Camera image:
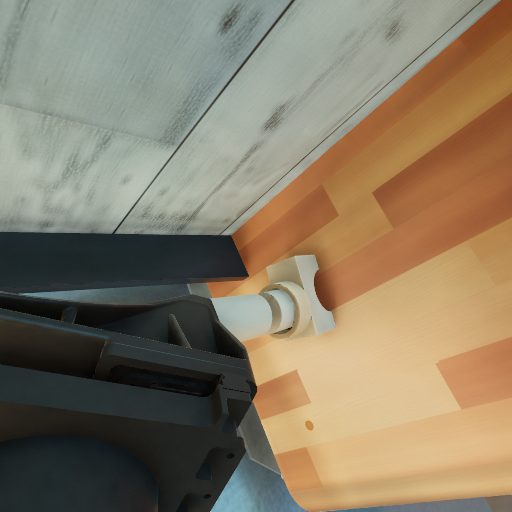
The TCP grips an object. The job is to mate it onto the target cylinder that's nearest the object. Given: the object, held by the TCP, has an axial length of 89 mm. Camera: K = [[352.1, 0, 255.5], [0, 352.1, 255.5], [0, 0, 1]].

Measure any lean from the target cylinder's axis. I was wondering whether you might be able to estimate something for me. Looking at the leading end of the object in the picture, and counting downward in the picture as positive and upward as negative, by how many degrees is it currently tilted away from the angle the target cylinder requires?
+3°
